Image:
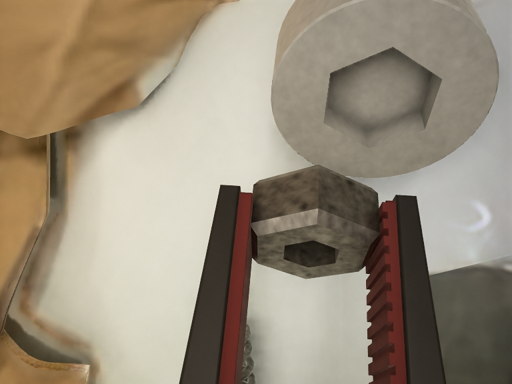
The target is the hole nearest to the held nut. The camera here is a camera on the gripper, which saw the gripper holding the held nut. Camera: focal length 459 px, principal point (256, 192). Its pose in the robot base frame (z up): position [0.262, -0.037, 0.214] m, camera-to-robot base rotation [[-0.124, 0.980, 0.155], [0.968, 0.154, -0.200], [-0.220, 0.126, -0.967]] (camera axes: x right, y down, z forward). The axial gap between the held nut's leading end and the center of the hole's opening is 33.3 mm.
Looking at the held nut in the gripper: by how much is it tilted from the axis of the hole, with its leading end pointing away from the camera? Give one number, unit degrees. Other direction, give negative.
-9.1
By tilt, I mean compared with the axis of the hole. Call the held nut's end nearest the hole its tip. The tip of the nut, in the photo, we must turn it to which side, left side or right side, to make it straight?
left
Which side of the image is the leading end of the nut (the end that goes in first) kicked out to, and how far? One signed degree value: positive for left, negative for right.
-1.6°
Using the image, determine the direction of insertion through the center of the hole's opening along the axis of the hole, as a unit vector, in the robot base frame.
[-0.62, -0.16, -0.77]
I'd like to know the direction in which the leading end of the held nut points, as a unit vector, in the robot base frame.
[-0.74, -0.15, -0.66]
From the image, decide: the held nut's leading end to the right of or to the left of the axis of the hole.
left
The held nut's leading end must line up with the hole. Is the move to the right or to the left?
right
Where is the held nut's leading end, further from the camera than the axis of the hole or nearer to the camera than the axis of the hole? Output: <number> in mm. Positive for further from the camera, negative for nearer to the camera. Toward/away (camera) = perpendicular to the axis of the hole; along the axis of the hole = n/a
5.0
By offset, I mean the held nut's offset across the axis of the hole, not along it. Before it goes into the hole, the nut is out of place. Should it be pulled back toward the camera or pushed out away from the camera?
Pulled back
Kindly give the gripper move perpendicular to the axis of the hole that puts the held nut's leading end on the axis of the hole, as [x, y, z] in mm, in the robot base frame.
[-8.0, 18.8, 2.6]
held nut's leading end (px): (312, 201)
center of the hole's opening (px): (379, 102)
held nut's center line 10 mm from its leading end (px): (311, 234)
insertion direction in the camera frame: [0.09, -0.73, 0.68]
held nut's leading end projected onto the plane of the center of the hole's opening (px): (313, 121)
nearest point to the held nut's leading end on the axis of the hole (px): (391, 183)
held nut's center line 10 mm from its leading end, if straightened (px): (311, 231)
